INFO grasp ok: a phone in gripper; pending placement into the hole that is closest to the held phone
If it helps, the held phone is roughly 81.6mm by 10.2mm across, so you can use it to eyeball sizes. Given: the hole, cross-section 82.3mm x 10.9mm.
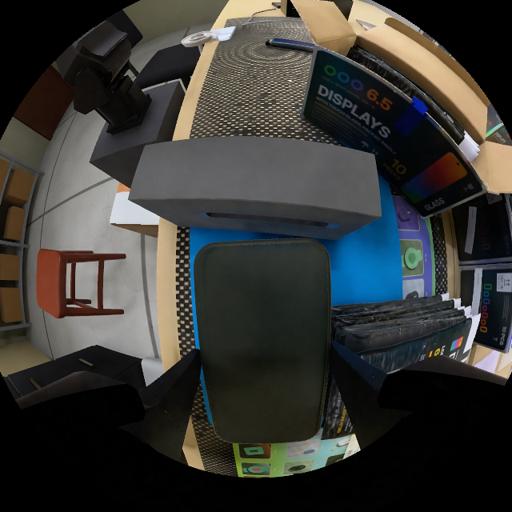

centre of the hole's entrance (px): (266, 218)
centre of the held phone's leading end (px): (260, 240)
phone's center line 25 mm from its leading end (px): (262, 282)
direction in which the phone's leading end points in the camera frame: [-0.04, -1.00, 0.06]
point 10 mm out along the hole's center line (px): (265, 233)
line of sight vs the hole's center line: 74.2°
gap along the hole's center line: 0.0164 m
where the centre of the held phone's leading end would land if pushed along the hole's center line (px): (263, 213)
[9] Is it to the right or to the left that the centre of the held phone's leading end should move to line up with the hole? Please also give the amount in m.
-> right, 0.0024 m
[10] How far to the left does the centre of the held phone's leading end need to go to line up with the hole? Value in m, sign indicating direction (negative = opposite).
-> -0.0024
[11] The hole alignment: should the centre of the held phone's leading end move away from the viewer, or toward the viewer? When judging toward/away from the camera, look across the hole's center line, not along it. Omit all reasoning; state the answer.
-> away
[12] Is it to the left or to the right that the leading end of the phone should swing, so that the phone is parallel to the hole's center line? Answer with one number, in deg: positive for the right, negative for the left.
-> 8.2
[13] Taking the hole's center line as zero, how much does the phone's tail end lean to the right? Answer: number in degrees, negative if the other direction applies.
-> 8.2
